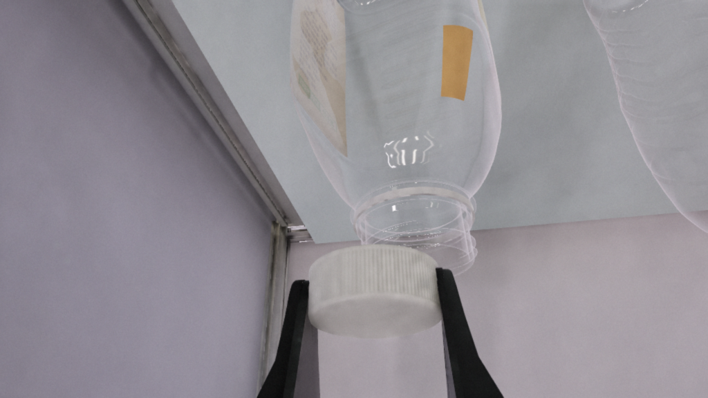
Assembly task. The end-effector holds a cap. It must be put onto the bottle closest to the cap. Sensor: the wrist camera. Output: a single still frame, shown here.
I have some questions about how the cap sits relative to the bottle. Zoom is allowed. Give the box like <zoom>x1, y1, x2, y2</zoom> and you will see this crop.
<zoom>210, 88, 520, 398</zoom>
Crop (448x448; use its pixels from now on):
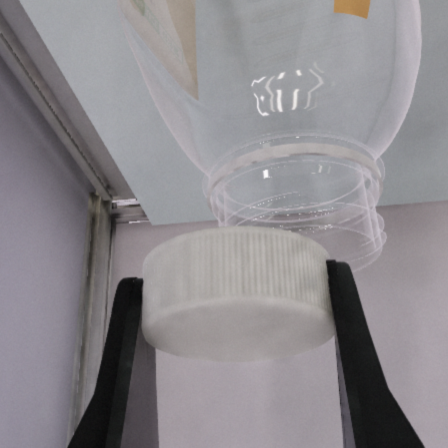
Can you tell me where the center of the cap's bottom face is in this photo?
(236, 268)
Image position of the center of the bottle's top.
(300, 257)
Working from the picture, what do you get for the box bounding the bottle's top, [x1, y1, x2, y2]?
[221, 224, 383, 283]
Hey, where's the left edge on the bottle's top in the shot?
(219, 262)
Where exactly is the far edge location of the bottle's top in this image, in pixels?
(298, 283)
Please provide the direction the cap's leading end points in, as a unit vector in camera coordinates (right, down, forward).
[-0.01, -0.83, 0.56]
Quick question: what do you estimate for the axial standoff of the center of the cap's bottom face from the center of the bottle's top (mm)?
2.2 mm
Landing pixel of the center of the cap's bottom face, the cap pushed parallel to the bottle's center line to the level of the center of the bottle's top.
(235, 259)
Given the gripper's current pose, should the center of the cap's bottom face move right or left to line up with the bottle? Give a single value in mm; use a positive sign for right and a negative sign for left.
14.8
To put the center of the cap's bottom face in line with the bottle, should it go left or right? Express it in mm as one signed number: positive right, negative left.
14.8
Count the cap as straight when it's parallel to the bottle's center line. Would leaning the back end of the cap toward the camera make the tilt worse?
Yes
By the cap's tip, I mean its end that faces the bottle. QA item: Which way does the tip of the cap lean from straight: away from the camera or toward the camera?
The tip leans 4° away from the camera.
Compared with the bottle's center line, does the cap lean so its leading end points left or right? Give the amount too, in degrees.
0°
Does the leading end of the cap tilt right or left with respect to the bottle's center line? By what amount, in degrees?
0°
